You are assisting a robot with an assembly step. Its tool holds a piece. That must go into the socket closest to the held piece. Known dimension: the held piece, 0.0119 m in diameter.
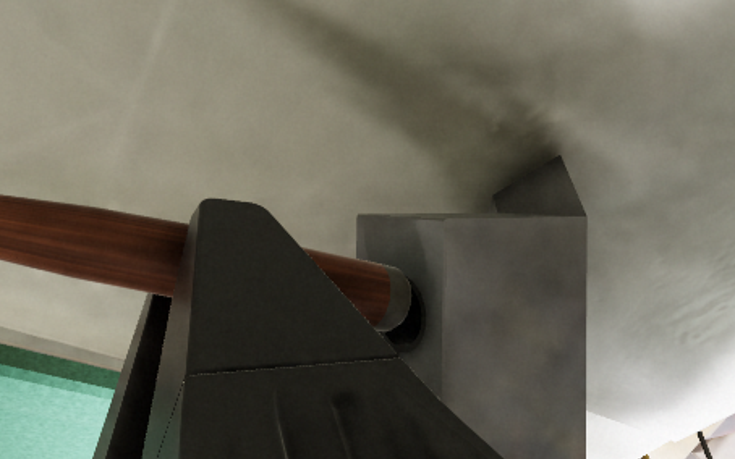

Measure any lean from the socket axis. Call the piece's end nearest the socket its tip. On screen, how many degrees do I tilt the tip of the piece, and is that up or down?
14°, up

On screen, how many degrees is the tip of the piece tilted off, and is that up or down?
14°, down

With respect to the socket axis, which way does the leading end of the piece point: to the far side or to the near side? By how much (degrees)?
Near side, 1 deg

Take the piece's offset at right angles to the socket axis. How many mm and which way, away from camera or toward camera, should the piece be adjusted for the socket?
4.5 mm away from the camera.

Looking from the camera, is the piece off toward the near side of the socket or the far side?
Near side
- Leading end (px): (396, 300)
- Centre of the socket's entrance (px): (399, 313)
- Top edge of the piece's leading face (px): (397, 270)
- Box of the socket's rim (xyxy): [378, 280, 421, 346]
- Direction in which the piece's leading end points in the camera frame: [0.78, 0.26, 0.56]
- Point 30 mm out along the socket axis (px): (262, 333)
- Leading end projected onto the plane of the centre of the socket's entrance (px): (412, 298)
